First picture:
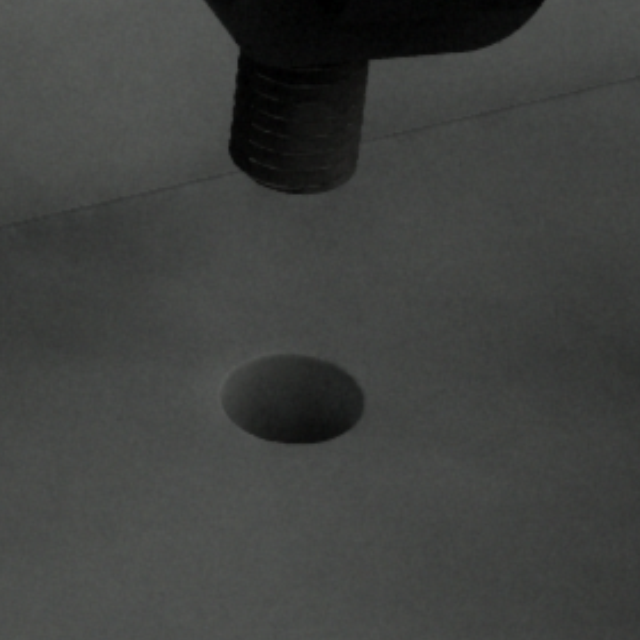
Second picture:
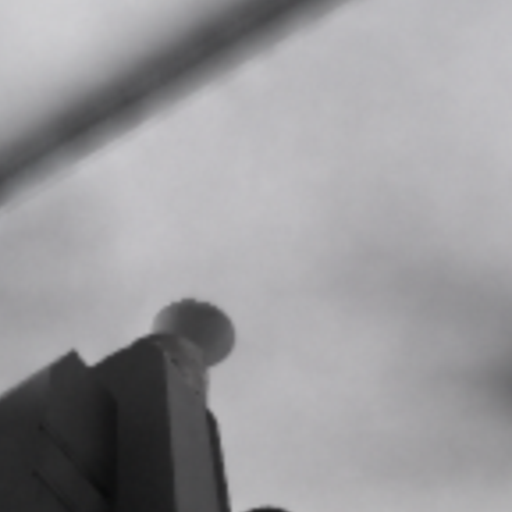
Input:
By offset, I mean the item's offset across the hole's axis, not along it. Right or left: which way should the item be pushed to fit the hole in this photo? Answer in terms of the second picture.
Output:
It should be pushed to the right.

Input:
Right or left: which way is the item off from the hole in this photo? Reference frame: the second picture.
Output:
It's off to the left.

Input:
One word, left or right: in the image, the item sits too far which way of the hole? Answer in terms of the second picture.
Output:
left

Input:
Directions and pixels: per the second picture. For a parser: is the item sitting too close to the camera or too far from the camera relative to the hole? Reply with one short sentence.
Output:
It is too close to the camera.

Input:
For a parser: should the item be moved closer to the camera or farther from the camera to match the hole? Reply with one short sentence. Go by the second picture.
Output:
It should be moved farther from the camera.

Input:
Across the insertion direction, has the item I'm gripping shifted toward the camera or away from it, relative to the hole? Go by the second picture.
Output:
It has shifted toward the camera.
